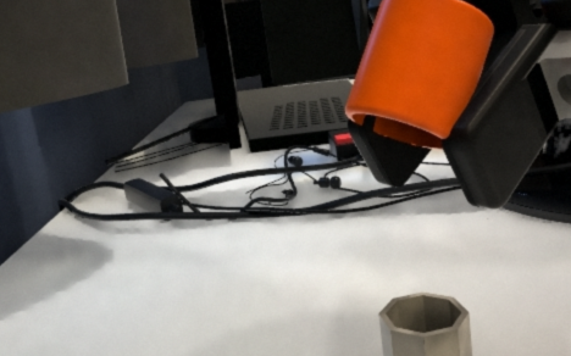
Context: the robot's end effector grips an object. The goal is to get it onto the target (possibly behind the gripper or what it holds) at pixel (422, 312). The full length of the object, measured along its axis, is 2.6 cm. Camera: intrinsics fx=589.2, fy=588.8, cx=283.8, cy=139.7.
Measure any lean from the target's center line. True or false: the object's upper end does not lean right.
false
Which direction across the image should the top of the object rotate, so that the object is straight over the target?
Left
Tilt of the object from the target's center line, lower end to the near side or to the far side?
Near side
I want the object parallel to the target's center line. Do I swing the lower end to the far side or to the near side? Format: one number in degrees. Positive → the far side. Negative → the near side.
+24.0
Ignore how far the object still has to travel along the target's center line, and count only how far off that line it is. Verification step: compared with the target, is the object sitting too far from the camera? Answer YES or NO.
YES
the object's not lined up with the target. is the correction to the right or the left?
to the right
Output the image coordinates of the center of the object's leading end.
[399, 131]
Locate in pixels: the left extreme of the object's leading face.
[343, 115]
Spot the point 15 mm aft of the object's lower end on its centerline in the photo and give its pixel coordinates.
[420, 65]
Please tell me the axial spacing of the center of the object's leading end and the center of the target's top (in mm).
41
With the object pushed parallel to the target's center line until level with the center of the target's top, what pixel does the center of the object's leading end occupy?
[416, 308]
